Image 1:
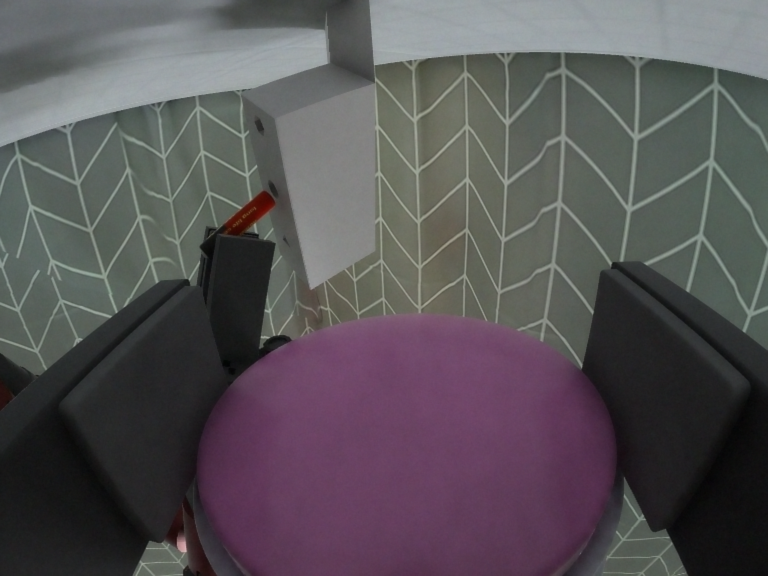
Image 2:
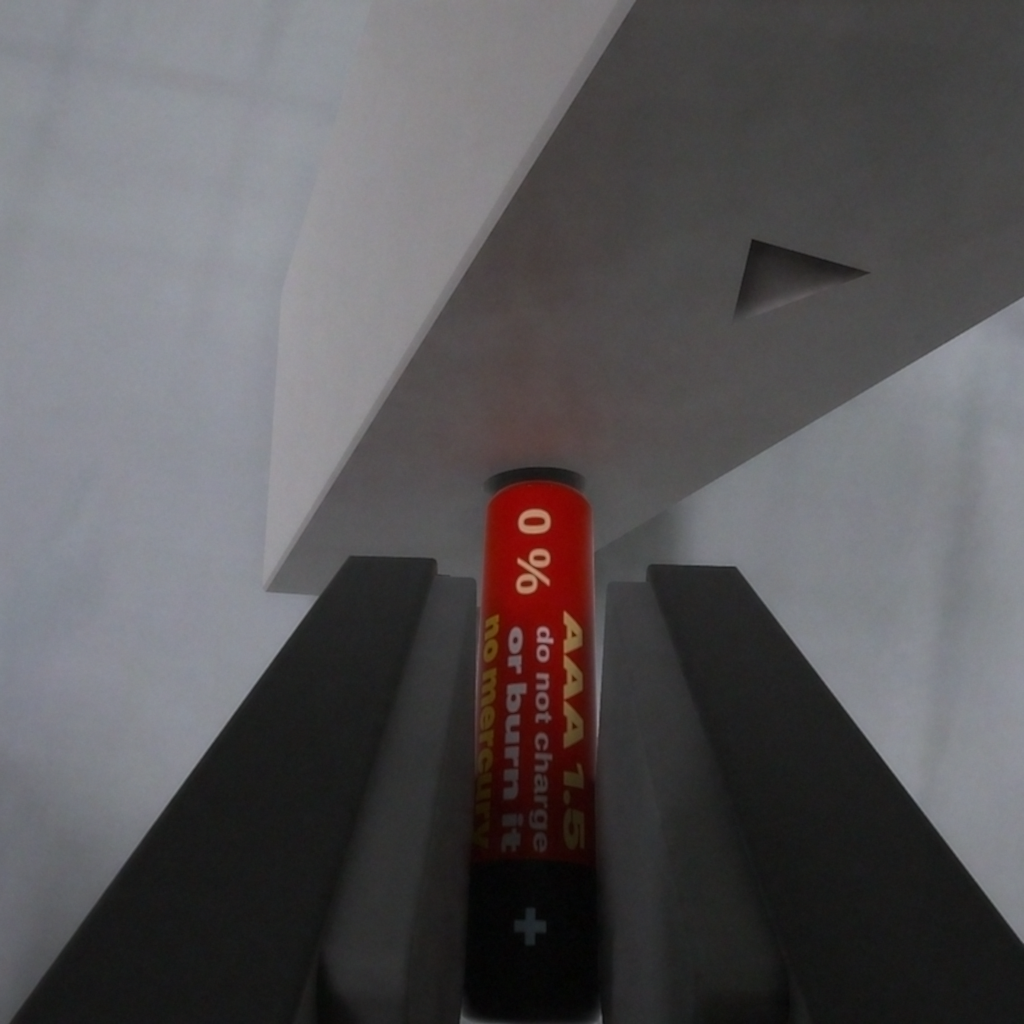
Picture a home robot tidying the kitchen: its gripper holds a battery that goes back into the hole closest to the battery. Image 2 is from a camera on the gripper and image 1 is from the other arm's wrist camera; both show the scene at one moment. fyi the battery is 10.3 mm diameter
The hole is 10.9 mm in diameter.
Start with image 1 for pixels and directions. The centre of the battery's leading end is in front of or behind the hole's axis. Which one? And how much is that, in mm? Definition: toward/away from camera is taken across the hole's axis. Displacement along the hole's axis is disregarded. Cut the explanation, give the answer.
behind, 1.1 mm

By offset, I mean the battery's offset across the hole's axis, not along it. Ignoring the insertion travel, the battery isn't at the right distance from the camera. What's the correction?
Bring it closer to the camera.
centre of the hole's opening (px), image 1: [273, 189]
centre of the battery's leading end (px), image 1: [270, 197]
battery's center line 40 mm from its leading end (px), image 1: [210, 249]
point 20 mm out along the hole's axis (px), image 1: [238, 207]
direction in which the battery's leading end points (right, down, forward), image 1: [0.66, -0.68, 0.31]
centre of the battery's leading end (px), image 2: [539, 504]
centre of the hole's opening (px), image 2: [534, 487]
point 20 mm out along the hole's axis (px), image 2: [544, 686]
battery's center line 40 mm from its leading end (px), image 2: [530, 969]
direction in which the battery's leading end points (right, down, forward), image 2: [0.03, -0.85, 0.53]
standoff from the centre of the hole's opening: 2.9 mm
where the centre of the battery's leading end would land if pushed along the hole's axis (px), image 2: [538, 476]
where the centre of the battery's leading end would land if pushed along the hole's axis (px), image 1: [275, 194]

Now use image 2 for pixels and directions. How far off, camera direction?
2.9 mm too close to the camera.
